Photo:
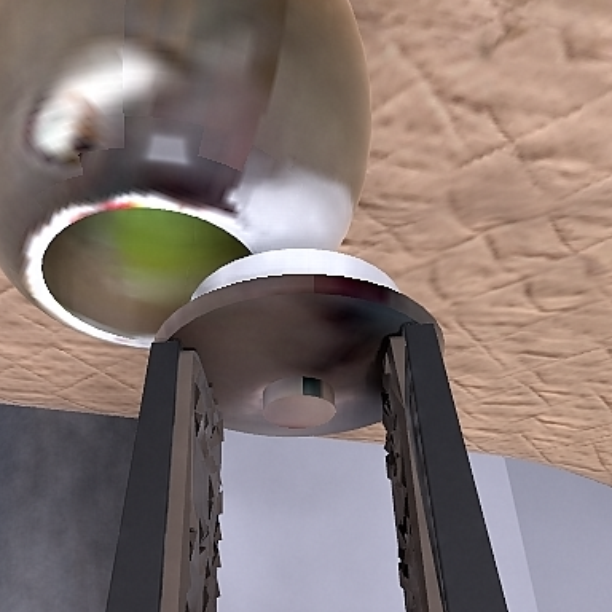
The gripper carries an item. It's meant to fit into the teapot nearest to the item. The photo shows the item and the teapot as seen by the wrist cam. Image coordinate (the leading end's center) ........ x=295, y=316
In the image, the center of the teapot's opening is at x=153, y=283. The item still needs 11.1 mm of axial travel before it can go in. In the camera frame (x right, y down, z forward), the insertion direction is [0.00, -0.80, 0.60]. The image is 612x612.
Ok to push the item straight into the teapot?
Not yet. Shift the item 2.46 cm left and 0.69 cm farther from the camera. Then guide it straight in.
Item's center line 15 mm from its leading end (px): x=298, y=397
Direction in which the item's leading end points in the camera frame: [0.00, -0.81, 0.59]
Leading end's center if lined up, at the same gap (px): x=148, y=334
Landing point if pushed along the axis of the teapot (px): x=293, y=264
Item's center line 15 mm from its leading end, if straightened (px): x=298, y=397
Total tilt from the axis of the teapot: 0°
